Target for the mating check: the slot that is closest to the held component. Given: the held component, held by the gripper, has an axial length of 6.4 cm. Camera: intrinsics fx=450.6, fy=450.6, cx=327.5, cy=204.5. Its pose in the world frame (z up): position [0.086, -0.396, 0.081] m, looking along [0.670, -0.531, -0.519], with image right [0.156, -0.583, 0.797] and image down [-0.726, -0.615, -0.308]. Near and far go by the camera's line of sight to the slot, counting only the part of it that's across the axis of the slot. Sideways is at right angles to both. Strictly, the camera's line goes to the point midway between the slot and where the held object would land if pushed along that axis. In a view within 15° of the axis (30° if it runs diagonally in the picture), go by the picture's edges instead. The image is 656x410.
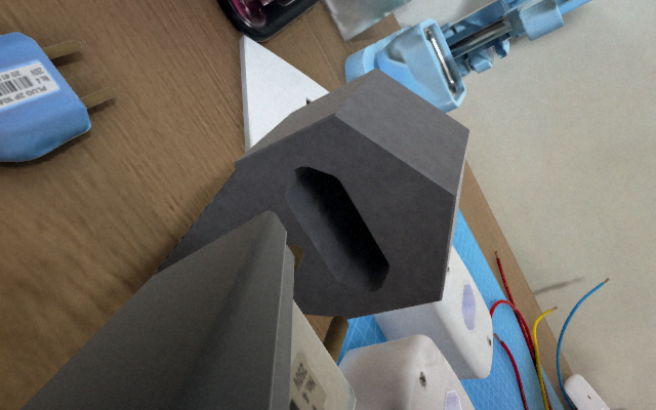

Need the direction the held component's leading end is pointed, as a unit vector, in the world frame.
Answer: [0.93, -0.35, -0.13]

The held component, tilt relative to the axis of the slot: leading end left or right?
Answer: left

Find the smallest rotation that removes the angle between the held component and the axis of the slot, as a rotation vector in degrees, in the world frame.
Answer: [-2, -7, 3]

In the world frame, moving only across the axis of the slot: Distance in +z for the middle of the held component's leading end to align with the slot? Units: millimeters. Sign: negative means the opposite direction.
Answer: -1.3

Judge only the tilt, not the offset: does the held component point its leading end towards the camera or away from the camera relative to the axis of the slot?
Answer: away

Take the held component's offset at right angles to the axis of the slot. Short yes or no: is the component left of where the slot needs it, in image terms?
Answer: No

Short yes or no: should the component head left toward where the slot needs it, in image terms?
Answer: Yes
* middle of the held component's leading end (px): (320,285)
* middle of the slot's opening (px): (337,233)
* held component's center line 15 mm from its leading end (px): (299,331)
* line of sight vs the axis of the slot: 39°
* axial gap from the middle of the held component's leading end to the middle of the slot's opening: 18.5 mm
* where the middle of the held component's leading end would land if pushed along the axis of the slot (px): (345,237)
